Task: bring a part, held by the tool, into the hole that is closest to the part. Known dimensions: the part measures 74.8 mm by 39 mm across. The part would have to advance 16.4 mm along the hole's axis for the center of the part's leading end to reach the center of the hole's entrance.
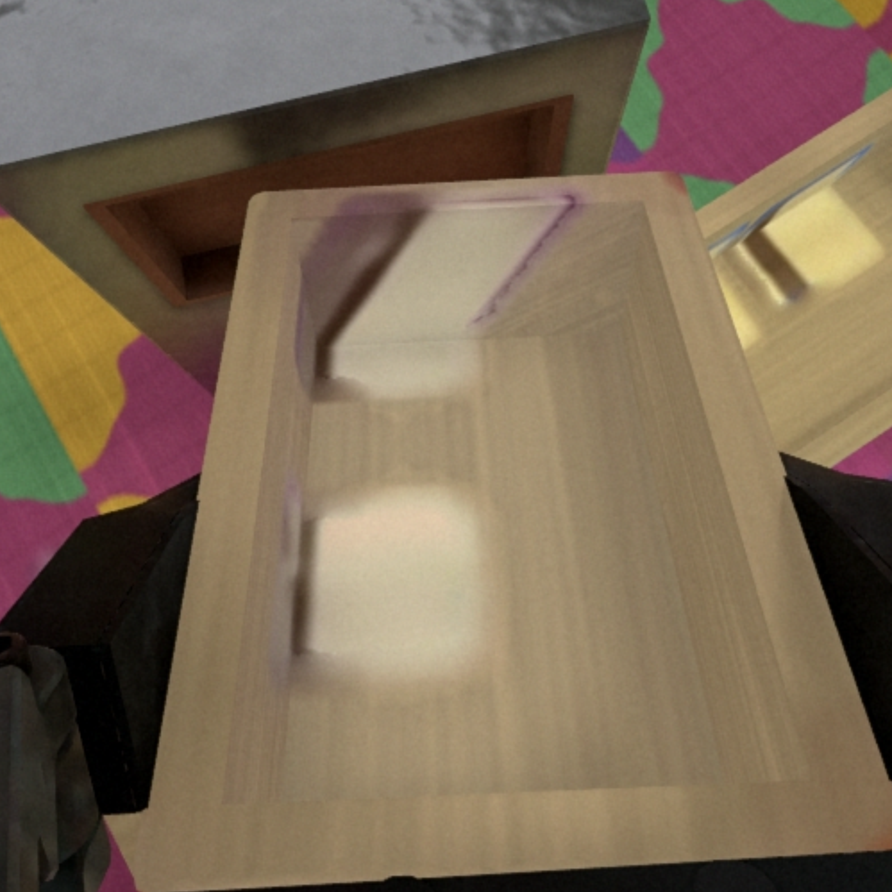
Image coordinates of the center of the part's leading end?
(466, 266)
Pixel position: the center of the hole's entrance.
(348, 214)
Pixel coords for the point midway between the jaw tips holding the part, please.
(478, 451)
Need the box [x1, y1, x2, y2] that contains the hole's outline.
[104, 104, 554, 301]
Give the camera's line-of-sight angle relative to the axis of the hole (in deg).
61
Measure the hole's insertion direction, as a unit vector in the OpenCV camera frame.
[-0.22, -0.94, 0.24]
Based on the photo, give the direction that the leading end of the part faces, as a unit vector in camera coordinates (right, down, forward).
[-0.03, -0.78, 0.62]
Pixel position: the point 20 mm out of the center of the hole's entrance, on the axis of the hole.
(369, 307)
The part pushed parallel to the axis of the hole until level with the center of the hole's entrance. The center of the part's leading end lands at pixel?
(446, 190)
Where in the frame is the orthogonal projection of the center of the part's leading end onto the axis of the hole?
(365, 290)
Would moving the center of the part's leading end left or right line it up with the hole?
Left
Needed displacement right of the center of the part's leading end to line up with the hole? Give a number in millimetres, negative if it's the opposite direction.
-19.9
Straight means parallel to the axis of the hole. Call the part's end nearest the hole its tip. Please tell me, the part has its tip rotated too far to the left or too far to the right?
Too far to the right.
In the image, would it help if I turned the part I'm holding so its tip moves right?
No
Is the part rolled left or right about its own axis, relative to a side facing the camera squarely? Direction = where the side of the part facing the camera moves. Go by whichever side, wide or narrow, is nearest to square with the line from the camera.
Right
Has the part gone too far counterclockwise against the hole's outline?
No
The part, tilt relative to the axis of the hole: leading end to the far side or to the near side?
Far side
